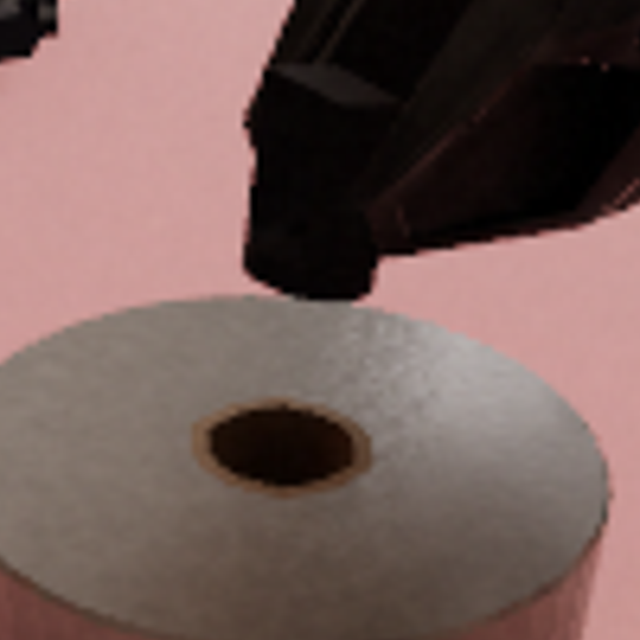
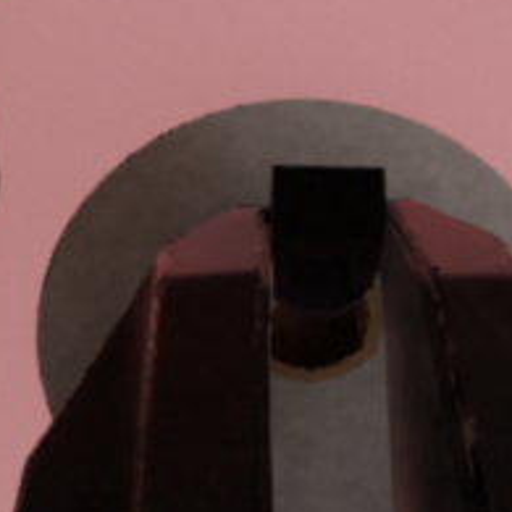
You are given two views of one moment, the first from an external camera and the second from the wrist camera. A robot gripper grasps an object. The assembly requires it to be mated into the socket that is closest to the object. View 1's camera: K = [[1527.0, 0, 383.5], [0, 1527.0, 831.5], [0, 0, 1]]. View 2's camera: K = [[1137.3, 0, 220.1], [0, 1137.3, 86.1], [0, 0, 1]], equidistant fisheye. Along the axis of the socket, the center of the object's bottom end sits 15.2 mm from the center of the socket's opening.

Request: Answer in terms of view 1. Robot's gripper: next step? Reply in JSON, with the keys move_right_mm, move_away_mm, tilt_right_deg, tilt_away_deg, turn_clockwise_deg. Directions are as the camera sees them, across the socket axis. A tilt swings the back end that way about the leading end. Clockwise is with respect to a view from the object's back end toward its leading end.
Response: {"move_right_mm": -1.7, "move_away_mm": -1.5, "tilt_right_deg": -6, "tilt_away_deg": -6, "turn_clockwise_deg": 0}
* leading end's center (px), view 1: [306, 281]
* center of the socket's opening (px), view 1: [281, 445]
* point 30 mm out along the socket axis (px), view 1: [292, 108]
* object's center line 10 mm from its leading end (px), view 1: [325, 162]
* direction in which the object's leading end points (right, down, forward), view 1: [-0.18, 0.76, 0.62]
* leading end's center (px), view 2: [317, 266]
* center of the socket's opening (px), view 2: [308, 313]
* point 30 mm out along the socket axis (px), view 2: [323, 165]
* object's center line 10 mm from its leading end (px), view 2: [324, 228]
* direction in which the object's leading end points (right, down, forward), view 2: [0.02, 0.49, 0.87]
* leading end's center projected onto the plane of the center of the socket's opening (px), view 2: [310, 331]
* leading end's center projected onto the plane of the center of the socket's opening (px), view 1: [300, 437]
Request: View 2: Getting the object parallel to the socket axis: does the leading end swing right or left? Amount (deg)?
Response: right, 1°
